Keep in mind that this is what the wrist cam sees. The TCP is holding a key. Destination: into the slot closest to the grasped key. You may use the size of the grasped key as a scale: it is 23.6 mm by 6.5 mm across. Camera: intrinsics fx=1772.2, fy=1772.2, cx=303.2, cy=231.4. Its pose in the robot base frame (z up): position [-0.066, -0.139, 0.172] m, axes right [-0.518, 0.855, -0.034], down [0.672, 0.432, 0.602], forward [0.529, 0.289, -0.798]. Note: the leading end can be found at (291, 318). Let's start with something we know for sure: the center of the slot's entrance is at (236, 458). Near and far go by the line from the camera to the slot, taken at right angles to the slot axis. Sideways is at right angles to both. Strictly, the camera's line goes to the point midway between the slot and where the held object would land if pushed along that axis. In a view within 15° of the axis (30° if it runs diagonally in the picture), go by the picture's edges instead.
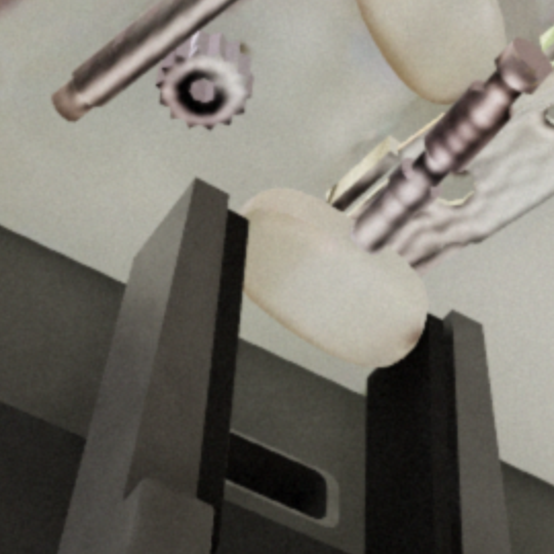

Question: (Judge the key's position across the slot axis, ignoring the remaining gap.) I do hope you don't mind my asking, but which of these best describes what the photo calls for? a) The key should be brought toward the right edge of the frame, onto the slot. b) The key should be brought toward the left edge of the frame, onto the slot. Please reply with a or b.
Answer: a

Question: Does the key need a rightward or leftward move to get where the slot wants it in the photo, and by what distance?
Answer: Rightward, 5.2 mm

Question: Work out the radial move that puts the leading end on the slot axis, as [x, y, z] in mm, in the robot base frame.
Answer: [0.0, 5.8, -0.6]

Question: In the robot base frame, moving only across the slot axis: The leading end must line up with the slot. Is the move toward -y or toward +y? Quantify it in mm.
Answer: +y, 5.8 mm

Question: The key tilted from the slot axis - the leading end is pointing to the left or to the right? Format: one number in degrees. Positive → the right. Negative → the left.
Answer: -3

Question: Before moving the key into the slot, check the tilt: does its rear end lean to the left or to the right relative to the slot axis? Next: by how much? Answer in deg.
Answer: Right, 3°

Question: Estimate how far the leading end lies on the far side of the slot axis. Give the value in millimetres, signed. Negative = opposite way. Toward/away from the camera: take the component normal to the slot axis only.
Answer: -2.7

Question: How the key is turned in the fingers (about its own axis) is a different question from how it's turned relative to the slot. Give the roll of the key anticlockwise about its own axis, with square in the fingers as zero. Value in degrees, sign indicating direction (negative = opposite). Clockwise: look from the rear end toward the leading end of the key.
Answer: -12

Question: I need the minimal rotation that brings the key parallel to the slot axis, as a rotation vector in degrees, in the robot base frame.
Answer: [0, -1, 3]

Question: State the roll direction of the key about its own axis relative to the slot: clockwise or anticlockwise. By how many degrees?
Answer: Clockwise, 12°

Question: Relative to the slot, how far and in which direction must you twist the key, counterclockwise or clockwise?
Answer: Twist it 12° counterclockwise.

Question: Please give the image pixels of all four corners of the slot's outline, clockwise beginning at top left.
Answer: (145, 393), (327, 475), (326, 523), (138, 441)

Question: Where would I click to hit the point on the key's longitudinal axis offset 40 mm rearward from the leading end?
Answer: (518, 66)

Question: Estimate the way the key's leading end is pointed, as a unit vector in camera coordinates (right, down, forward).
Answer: [-0.56, 0.64, 0.53]

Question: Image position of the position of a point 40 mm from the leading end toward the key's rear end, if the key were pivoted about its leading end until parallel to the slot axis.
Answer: (502, 52)

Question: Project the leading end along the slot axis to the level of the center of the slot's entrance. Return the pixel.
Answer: (192, 442)
